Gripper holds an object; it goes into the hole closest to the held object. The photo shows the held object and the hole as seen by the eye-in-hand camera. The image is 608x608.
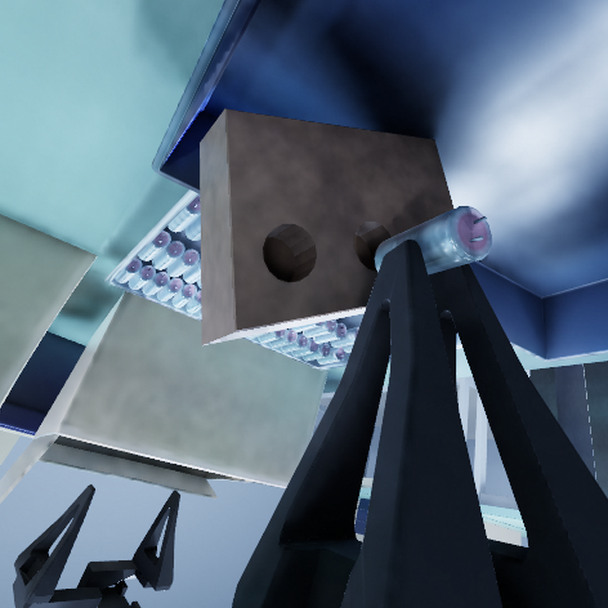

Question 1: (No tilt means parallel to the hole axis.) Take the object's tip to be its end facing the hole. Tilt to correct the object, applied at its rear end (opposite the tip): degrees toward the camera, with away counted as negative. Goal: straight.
-10.0°

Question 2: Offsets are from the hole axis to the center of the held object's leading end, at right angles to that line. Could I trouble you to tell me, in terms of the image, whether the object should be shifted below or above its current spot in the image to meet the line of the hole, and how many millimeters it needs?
Above, 6.8 mm

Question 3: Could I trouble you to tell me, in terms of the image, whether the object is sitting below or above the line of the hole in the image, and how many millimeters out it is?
Below, 6.8 mm

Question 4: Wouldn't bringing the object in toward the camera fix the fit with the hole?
No

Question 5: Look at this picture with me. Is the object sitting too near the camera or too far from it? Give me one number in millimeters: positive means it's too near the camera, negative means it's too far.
+4.4 mm

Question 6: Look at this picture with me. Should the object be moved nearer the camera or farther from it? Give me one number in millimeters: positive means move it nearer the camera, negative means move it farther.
-4.4 mm
